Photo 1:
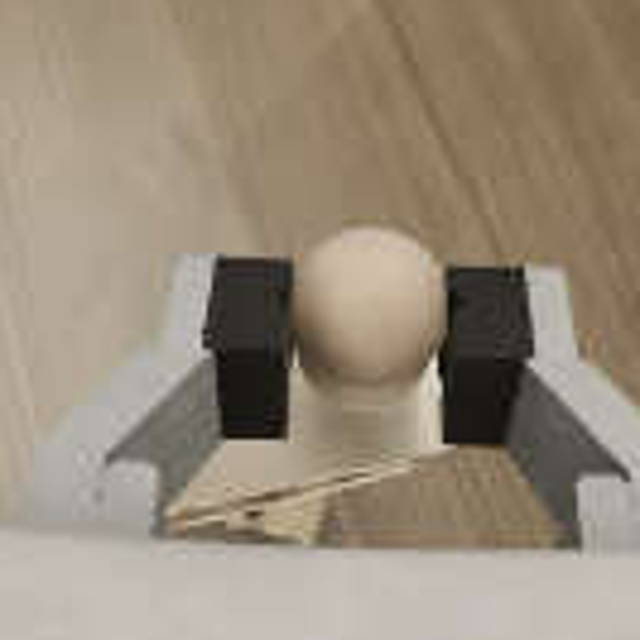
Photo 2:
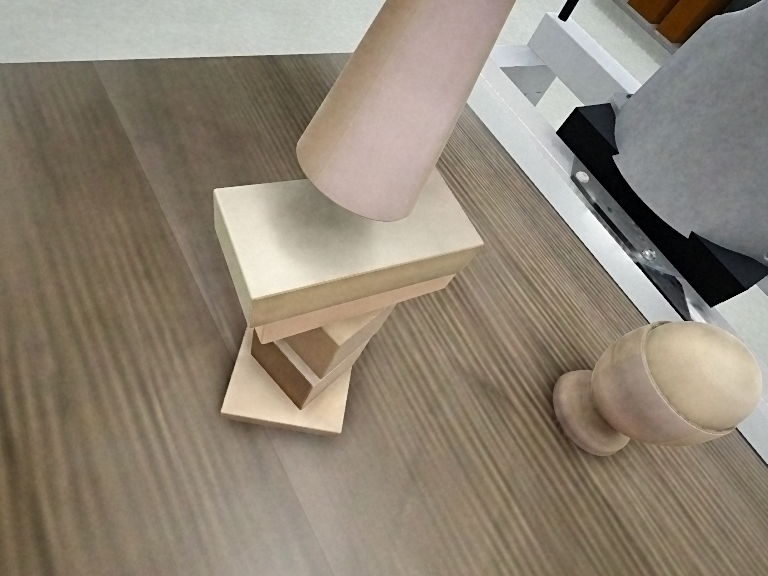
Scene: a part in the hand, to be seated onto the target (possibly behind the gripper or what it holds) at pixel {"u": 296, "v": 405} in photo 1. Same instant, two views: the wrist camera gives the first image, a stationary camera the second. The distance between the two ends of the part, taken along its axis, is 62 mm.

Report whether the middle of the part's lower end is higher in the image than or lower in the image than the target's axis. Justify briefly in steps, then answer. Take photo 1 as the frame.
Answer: Leading end at (362, 343), target at (296, 405)
Gap along the axis ≈ 20.5 mm
Pushed straight on, it lands at (338, 366)
Its miss has a component of 41.8 px up in the image
Scale that way ≈ 5.13 px/mm
Offset = 41.8 / 5.13 = 8.1 mm
Answer: higher
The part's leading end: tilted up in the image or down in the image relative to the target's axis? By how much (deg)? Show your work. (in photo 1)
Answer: Leading end at (362, 343)
50 mm back along its center line: (391, 318)
If it were straight, that would be at (448, 264)
The difference has a component of 56.1 px down in the image
At about 7.36 px/mm, that's 56.1 / 7.36 = 7.6 mm
Its rear end leans asin(7.6 / 50) = 9° that way, so its leading end points up in the image
Answer: up, 9°
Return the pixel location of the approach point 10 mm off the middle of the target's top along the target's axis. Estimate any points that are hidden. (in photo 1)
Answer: (306, 397)
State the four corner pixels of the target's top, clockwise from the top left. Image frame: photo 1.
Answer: (122, 362), (427, 304), (465, 443), (154, 513)
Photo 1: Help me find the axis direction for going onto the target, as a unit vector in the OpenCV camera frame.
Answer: [-0.24, 0.35, 0.90]
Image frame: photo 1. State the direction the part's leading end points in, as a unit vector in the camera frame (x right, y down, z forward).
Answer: [-0.09, 0.22, 0.97]
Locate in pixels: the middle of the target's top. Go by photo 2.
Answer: (361, 218)
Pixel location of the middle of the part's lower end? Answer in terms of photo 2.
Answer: (356, 179)
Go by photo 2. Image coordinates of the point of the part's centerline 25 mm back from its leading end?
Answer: (419, 40)
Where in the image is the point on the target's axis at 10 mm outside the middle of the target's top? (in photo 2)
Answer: (373, 189)
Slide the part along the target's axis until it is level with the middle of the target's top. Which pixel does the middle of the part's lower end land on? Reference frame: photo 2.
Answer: (333, 244)
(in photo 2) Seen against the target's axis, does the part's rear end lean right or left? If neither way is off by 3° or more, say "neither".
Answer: right
